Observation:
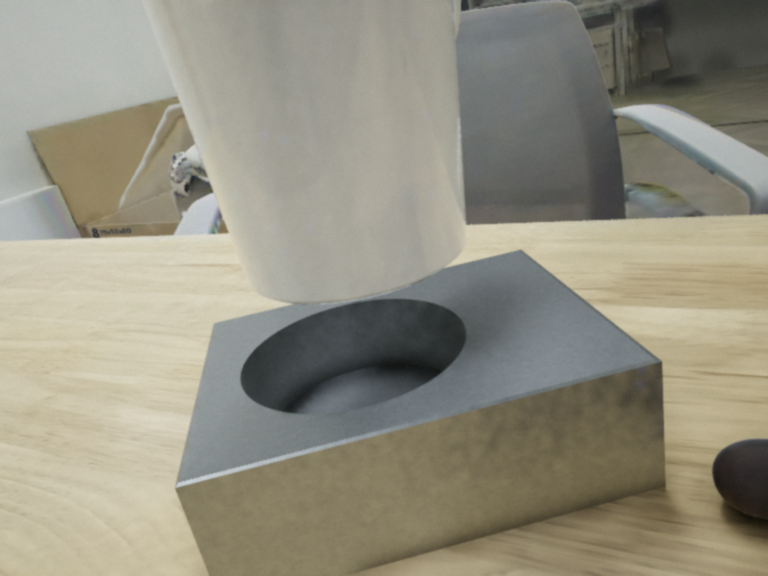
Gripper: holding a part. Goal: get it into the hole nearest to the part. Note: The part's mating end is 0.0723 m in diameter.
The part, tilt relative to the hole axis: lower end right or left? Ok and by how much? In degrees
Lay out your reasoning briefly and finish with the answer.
Lower end at [357, 258]
50 mm back along its center line: [322, 93]
If it were straight, that would be at [321, 93]
The difference has a component of 1.4 px right
At about 3.57 px/mm, that's 1.4 / 3.57 = 0.4 mm
Its upper end leans asin(0.4 / 50) = 0° that way
So: 0 deg

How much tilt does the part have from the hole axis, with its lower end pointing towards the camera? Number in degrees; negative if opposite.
-2

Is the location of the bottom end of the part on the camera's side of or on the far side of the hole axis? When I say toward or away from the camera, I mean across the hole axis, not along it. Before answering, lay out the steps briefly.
Lower end at [357, 258], hole at [352, 347]
Gap along the axis ≈ 27.8 mm
Pushed straight in, it lands at [375, 336]
Its miss has a component of 5.3 px away from the camera
Scale that way ≈ 1.36 px/mm
Offset = 5.3 / 1.36 = 3.9 mm
So: Far side
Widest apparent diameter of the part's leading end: 220 px
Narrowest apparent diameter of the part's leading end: 77 px
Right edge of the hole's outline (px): [462, 321]
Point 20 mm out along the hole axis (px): [339, 291]
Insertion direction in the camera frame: [0.19, 0.91, 0.37]
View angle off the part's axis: 70 deg
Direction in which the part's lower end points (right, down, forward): [0.18, 0.90, 0.40]
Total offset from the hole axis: 8.7 mm
